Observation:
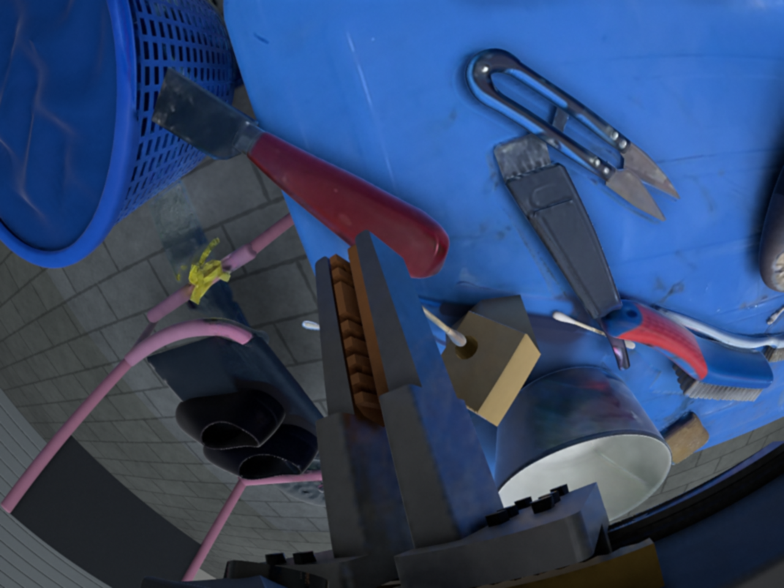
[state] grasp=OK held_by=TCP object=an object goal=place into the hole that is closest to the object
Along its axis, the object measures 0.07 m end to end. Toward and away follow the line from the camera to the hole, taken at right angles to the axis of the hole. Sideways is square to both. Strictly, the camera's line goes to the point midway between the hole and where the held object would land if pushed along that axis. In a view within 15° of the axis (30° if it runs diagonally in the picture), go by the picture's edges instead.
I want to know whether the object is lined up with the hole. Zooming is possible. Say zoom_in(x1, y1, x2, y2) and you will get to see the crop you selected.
zoom_in(400, 290, 500, 390)
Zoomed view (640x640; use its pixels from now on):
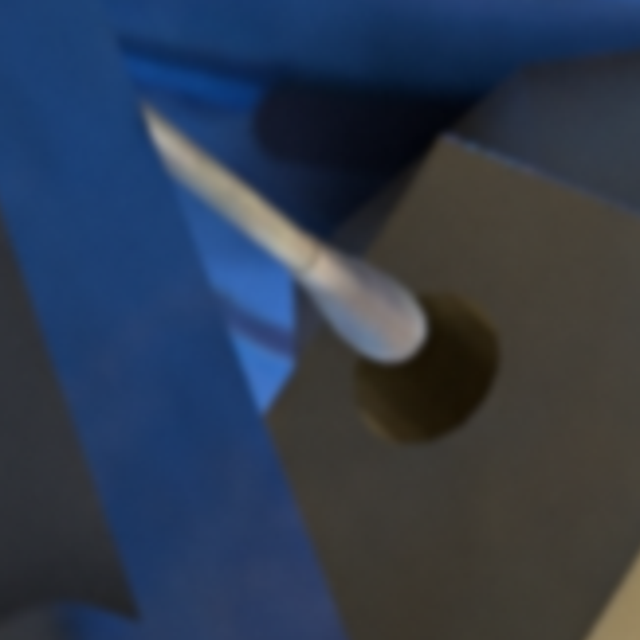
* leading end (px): (403, 336)
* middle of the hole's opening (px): (426, 367)
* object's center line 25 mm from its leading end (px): (218, 188)
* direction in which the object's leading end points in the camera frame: [0.53, 0.41, 0.74]
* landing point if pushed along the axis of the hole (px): (452, 383)
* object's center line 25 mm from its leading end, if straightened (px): (195, 136)

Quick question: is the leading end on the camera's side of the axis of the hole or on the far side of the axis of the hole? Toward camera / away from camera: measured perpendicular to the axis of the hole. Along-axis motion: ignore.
camera's side

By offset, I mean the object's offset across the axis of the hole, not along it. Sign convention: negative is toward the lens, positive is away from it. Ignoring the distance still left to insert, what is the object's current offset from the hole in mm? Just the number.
-2.4

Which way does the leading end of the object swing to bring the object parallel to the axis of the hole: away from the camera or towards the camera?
towards

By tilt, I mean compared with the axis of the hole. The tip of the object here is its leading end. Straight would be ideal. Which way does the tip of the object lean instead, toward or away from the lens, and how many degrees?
Away from the lens, 8°

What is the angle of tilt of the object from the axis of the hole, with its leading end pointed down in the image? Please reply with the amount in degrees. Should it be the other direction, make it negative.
-3

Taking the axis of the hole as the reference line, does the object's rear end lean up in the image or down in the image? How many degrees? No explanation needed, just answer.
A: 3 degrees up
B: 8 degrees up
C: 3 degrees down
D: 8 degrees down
C
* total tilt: 9 degrees
